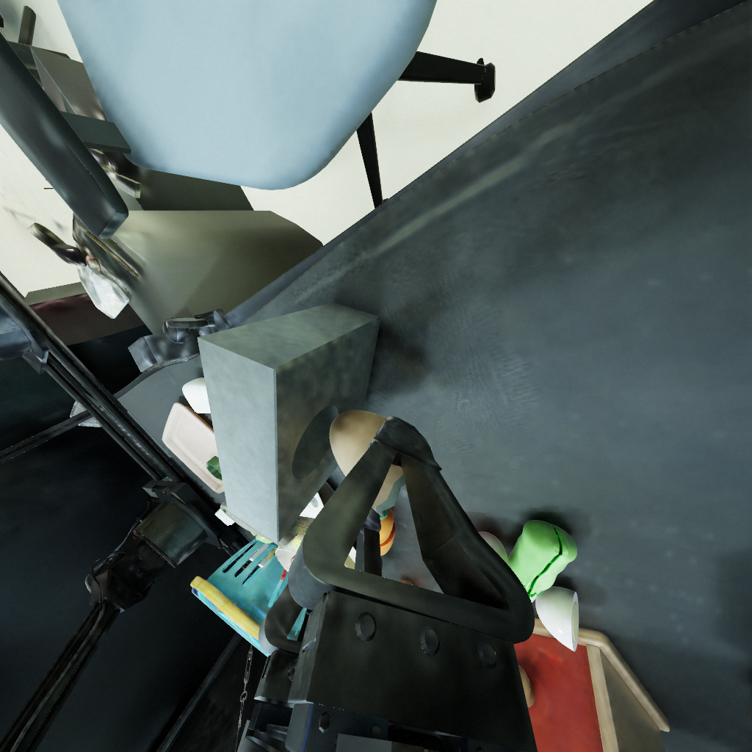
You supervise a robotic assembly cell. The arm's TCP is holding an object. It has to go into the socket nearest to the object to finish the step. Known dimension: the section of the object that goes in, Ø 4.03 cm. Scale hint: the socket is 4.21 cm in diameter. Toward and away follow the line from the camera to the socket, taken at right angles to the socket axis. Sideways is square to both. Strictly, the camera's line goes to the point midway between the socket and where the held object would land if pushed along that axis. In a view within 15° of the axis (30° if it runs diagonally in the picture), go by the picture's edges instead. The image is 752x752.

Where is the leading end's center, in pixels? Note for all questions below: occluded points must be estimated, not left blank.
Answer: (335, 419)
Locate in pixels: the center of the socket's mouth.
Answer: (318, 441)
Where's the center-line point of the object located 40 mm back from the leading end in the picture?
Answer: (391, 465)
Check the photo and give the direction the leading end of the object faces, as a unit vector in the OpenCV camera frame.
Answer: [-0.77, -0.57, 0.28]
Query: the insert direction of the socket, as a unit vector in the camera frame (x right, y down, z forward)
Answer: [-0.90, -0.34, 0.28]
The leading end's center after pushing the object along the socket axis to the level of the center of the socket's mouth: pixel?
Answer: (332, 417)
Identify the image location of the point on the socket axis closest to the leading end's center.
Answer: (321, 443)
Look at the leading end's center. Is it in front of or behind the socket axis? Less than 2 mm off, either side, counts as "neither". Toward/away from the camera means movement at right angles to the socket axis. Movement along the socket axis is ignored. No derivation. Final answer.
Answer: behind
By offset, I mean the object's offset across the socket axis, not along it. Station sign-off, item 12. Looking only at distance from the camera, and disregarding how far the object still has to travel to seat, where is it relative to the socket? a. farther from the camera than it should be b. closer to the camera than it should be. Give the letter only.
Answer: a
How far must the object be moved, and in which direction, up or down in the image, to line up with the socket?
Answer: 14.9 mm down
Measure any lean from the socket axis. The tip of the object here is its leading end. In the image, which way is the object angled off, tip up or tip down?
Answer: Tip up
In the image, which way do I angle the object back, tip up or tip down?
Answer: Tip down
